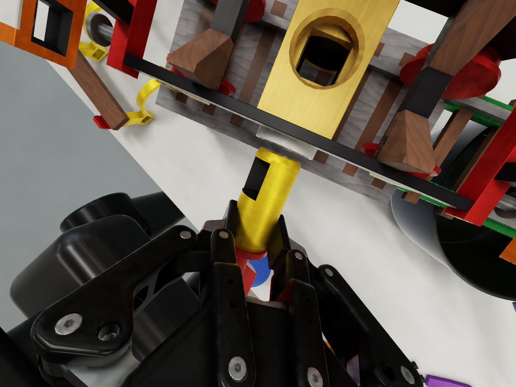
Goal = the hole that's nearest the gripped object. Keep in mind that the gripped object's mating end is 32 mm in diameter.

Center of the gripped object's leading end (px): (280, 154)
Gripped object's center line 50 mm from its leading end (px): (254, 219)
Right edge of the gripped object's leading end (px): (301, 162)
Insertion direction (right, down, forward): [0.39, -0.89, -0.24]
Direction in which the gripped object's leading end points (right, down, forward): [0.36, -0.89, -0.27]
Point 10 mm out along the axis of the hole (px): (277, 161)
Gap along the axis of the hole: 5.0 mm
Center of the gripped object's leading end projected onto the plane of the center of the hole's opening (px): (283, 147)
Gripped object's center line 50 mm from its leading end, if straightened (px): (252, 219)
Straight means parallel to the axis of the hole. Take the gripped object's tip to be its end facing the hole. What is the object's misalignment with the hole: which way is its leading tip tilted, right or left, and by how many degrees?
Left, 2 degrees
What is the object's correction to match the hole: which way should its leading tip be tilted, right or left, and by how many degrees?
Right, 2 degrees
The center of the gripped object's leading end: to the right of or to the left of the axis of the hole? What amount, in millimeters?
0.0 mm
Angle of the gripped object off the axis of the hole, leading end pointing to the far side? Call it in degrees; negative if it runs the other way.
-2
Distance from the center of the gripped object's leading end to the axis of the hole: 2.5 mm
